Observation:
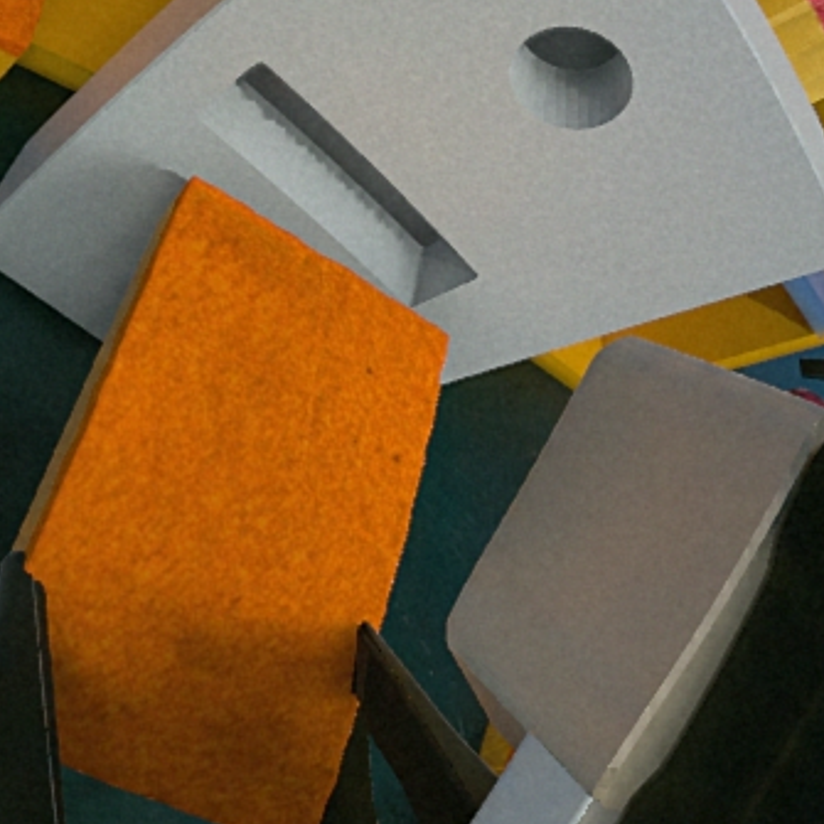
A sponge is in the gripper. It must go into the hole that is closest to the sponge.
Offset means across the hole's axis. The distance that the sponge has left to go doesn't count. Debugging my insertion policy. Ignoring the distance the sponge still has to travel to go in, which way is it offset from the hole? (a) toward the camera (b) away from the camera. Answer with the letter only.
b
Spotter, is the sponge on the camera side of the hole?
No
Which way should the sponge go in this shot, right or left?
It should go right.
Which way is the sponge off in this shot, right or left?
It's off to the left.
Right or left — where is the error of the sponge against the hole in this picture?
Left
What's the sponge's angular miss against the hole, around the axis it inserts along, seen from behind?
11 degrees counterclockwise
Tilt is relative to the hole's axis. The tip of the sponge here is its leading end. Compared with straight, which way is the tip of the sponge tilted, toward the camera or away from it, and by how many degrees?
Toward the camera, 3°
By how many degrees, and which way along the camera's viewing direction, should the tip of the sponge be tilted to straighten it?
3° away from the camera
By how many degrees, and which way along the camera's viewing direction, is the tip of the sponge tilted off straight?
3° toward the camera
